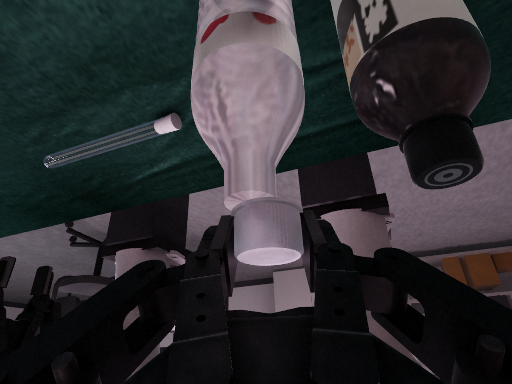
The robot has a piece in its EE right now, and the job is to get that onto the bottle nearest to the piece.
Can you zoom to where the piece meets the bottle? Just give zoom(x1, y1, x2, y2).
zoom(200, 160, 340, 300)
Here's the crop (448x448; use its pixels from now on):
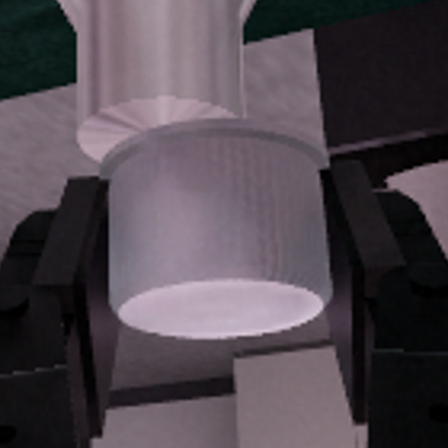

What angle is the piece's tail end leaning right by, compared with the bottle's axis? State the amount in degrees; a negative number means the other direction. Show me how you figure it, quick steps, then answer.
Leading end at (213, 169)
20 mm back along its center line: (220, 297)
If it were straight, that would be at (220, 297)
The difference has a component of 0.5 px left
At about 7.01 px/mm, that's 0.5 / 7.01 = 0.1 mm
Its tail end leans asin(0.1 / 20) = 0° that way
Answer: 0
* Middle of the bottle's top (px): (161, 138)
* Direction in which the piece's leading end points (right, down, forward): [-0.03, -0.88, 0.46]
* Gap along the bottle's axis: 5.5 mm
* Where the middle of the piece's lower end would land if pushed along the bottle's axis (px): (212, 136)
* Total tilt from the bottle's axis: 0°
